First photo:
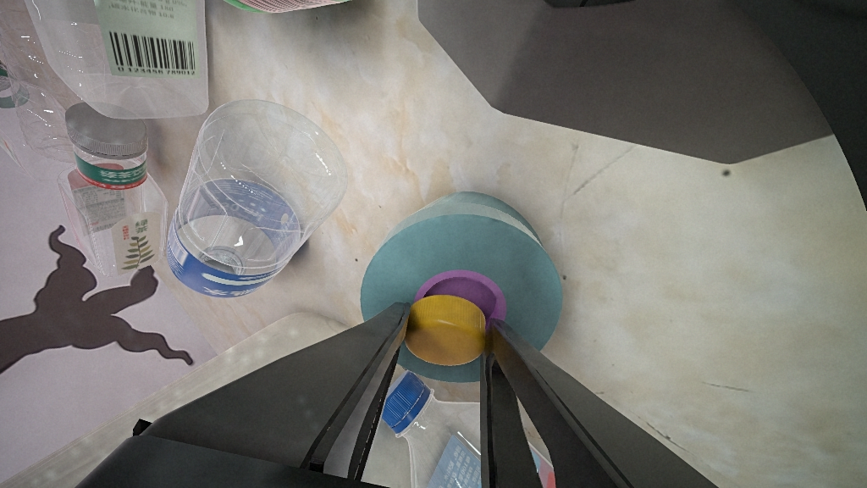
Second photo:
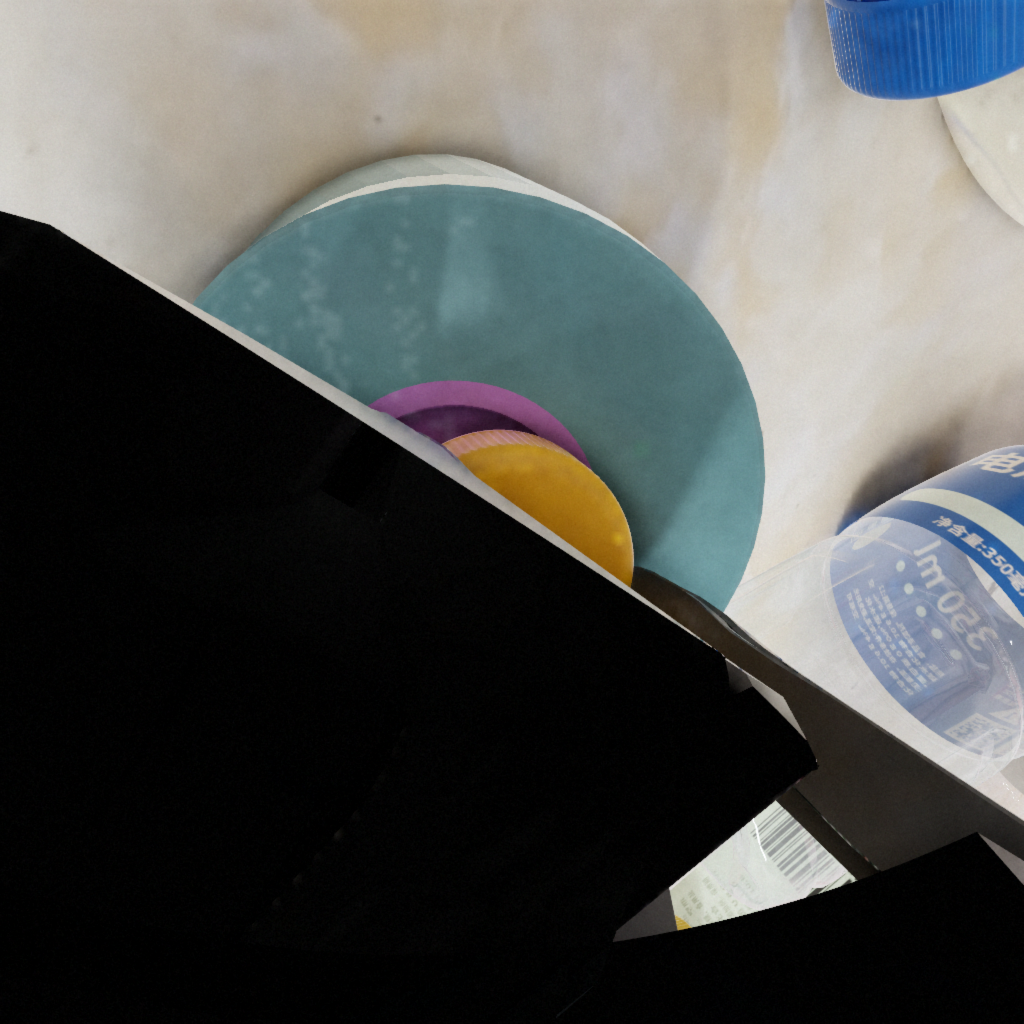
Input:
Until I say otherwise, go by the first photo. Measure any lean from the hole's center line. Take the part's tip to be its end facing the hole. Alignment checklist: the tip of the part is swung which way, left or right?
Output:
right

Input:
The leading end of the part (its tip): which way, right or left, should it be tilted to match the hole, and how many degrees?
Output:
Left, 4°

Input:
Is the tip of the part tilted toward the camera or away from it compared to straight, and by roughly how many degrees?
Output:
Toward the camera, 16°

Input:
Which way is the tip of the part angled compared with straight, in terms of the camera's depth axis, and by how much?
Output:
Toward the camera, 16°

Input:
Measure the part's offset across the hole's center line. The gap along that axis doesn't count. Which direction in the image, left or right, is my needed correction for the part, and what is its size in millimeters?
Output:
Right, 5.3 mm

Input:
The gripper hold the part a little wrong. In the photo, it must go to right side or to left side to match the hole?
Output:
Right side
